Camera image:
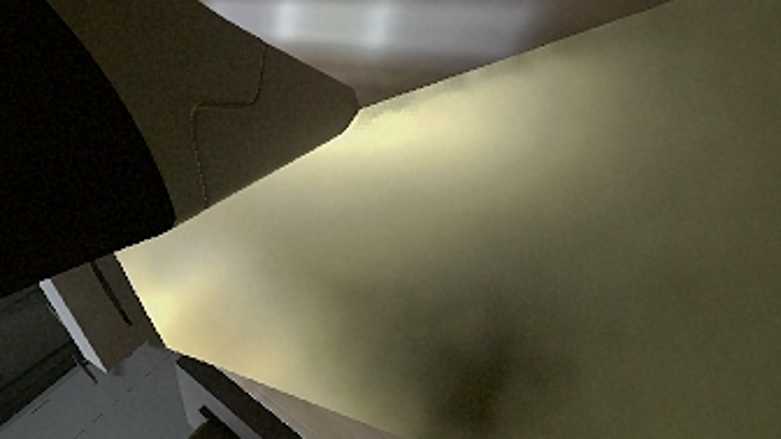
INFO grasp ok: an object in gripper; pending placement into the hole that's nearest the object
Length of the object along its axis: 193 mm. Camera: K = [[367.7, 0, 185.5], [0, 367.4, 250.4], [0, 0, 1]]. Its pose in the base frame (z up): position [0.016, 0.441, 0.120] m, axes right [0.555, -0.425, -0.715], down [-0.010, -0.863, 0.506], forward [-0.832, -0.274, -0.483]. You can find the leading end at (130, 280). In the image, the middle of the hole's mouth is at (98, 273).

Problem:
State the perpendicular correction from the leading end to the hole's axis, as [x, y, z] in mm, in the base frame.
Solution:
[0.0, -2.6, -6.1]
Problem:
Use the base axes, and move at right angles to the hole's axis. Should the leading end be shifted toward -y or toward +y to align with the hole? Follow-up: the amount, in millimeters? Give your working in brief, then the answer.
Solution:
Move toward the bottom of the picture ≈ -1.8 mm, along [0.00, -0.77, 0.63]
Move further from the camera ≈ 6.4 mm, along [0.00, -0.63, -0.77]
y: -1.8 × -0.77 + 6.4 × -0.63 = -2.6 mm
Final answer: -y, 2.6 mm
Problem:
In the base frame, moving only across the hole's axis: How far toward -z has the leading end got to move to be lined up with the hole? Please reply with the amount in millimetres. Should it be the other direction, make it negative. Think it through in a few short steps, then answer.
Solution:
Move toward the bottom of the picture ≈ -1.8 mm, along [0.00, -0.77, 0.63]
Move further from the camera ≈ 6.4 mm, along [0.00, -0.63, -0.77]
z: -1.8 × 0.63 + 6.4 × -0.77 = -6.1 mm
Final answer: 6.1
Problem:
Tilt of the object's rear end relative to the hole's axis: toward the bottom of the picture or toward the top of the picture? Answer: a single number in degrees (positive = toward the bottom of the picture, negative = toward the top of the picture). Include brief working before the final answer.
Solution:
Leading end at (130, 280)
50 mm back along its center line: (190, 287)
If it were straight, that would be at (189, 288)
The difference has a component of 1.0 px toward the top of the picture
At about 2.78 px/mm, that's 1.0 / 2.78 = 0.4 mm
Its rear end leans asin(0.4 / 50) = 0° that way
Final answer: 0
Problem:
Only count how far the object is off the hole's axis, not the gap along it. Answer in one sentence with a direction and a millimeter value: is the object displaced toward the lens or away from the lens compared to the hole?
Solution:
It is displaced 6.4 mm toward the lens.
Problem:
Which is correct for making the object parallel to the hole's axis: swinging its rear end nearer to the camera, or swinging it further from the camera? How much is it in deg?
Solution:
0°
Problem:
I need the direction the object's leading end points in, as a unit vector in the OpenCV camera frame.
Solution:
[-0.56, 0.02, 0.83]
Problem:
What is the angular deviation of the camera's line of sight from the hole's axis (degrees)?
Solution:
20°
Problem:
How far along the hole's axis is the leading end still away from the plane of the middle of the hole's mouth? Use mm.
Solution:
Can't tell exactly at this size: probably 45 to 70 mm. A closer look would settle it.
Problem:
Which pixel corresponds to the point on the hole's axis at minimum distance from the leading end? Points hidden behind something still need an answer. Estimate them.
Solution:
(142, 278)
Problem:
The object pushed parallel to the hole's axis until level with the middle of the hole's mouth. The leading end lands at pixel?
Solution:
(87, 275)
